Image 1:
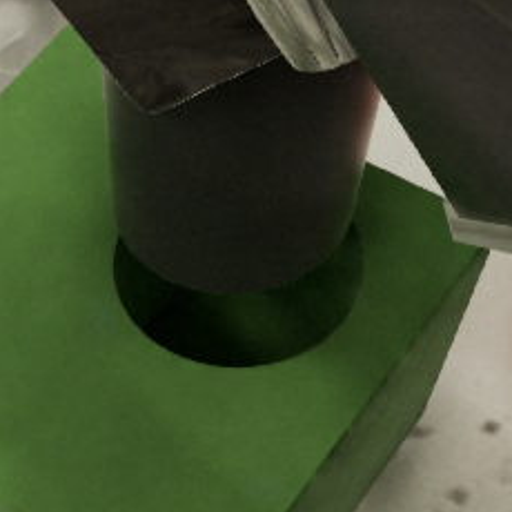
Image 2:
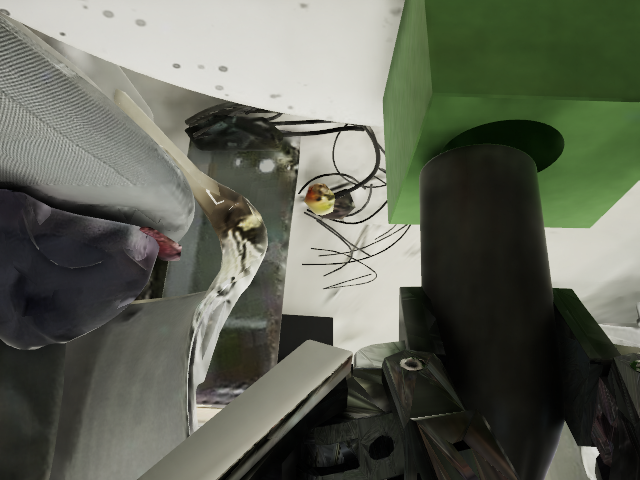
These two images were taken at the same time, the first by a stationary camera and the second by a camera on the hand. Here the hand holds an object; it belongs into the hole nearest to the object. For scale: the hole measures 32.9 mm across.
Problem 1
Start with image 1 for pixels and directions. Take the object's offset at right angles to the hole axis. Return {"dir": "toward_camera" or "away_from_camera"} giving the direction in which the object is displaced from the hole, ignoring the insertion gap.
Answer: {"dir": "away_from_camera"}

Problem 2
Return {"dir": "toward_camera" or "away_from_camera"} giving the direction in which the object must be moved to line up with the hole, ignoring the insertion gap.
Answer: {"dir": "toward_camera"}

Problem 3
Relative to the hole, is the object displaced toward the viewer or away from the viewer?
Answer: Away from the viewer

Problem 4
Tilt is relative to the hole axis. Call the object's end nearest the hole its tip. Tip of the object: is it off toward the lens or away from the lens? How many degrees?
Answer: Toward the lens, 2°

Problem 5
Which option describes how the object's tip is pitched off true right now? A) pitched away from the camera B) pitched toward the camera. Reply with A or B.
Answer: B

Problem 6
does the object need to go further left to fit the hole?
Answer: no
